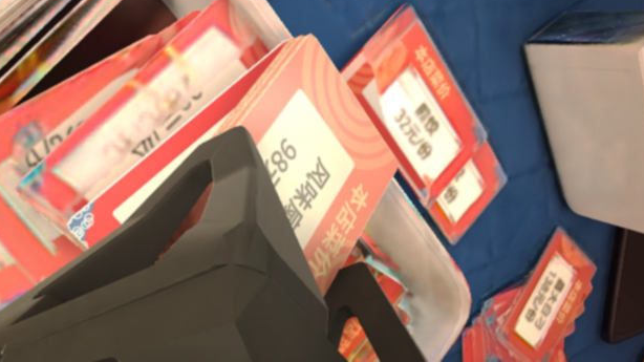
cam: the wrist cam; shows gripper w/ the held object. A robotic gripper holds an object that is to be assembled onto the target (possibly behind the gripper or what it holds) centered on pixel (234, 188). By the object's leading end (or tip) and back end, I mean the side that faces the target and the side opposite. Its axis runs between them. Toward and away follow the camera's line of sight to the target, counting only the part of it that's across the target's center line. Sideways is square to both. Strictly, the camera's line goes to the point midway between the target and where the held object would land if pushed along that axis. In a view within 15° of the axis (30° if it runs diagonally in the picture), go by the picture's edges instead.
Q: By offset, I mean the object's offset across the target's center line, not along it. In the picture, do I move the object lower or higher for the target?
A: Move it higher in the picture.
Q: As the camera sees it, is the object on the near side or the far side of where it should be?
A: the far side
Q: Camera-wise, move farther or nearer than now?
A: Nearer
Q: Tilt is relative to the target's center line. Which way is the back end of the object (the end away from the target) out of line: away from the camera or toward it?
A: Away from the camera
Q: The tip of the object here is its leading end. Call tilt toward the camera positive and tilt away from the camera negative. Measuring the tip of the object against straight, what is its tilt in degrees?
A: +5.4°
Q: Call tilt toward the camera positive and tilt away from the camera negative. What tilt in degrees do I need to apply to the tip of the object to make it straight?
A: -5.4°
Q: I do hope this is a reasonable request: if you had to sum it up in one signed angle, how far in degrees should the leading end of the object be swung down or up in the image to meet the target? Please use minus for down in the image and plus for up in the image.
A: +17.5°
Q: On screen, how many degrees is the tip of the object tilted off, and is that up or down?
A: 17.5°, down
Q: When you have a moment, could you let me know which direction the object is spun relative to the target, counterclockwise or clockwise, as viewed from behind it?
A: Counterclockwise
